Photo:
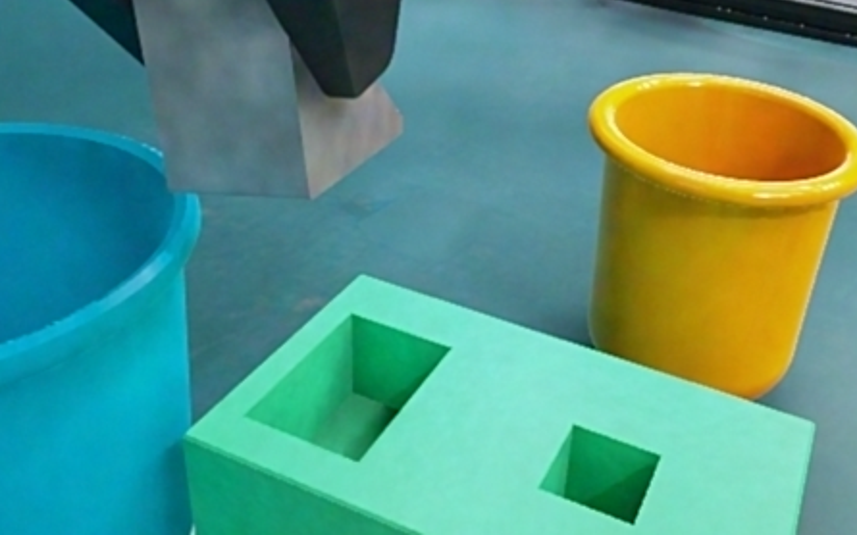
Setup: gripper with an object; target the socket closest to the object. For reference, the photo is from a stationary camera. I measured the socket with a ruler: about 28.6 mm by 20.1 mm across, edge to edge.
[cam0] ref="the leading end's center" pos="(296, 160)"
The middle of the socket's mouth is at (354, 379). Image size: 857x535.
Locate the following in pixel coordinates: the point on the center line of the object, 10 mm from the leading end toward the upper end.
(286, 85)
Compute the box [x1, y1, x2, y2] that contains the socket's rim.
[242, 312, 453, 463]
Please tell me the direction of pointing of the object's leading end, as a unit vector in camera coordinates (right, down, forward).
[0.05, 0.95, 0.30]
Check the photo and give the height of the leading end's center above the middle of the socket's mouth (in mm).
42.1
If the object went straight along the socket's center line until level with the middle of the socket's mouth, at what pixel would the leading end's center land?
(307, 407)
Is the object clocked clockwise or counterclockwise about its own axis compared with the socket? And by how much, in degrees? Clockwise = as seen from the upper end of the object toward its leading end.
8 degrees counterclockwise
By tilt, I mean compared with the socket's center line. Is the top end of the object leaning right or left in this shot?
Left.
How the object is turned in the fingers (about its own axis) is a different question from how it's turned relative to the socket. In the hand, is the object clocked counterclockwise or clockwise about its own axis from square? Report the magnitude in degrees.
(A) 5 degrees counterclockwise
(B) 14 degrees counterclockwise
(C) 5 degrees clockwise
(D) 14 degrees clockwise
A
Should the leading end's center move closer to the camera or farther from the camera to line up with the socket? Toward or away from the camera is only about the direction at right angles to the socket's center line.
Farther
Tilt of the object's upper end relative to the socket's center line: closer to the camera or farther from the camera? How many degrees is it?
10 degrees farther
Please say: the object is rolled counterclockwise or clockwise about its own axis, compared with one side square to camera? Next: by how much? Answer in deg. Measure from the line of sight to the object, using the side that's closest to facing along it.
31 degrees clockwise
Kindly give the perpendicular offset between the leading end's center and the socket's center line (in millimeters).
8.9
